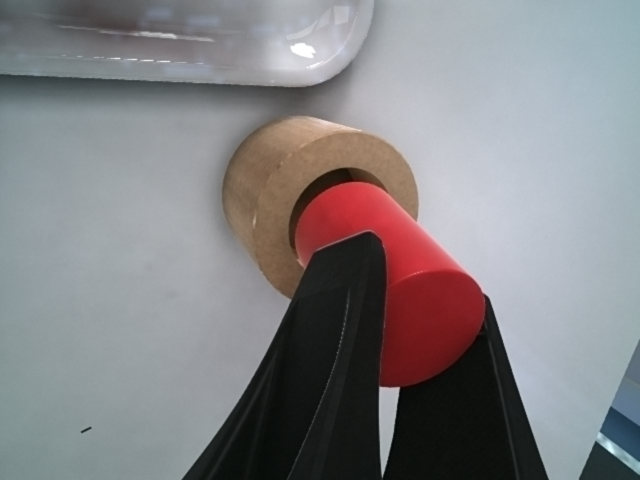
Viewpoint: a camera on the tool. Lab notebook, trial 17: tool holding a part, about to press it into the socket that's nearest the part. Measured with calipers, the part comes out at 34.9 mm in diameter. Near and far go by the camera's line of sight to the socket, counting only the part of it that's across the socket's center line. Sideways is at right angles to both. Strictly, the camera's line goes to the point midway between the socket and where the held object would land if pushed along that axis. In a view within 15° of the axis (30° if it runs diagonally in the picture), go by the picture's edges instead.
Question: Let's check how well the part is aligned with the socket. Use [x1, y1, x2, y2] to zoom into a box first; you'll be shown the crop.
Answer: [190, 100, 500, 410]
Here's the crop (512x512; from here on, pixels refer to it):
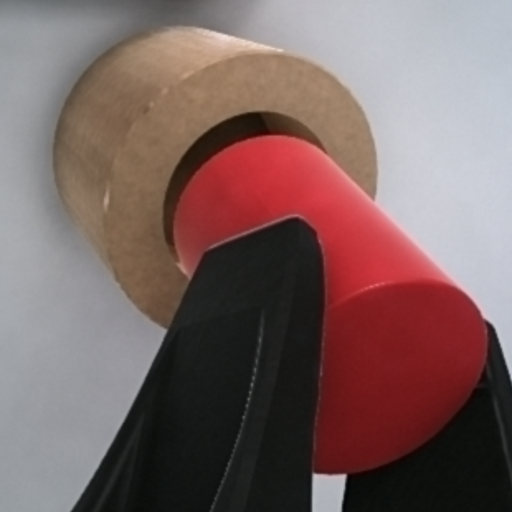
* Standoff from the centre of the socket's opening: 12.6 mm
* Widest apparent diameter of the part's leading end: 181 px
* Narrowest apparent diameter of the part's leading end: 147 px
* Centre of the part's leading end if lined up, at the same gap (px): (281, 225)
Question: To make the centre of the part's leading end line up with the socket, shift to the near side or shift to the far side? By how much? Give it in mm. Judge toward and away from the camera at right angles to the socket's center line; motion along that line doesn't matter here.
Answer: Far side, 5.1 mm
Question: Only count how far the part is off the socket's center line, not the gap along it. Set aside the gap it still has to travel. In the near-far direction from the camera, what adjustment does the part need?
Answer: Move it farther from the camera.
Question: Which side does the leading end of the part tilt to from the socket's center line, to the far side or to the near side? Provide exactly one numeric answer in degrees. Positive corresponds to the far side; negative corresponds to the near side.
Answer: 1
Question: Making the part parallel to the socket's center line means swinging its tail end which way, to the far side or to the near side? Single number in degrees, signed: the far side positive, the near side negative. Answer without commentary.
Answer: 1
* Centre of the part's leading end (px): (260, 218)
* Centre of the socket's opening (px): (252, 205)
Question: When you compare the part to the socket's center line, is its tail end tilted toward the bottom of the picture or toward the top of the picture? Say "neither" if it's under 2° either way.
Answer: Down
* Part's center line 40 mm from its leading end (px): (349, 345)
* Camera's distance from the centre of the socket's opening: 15.6 cm
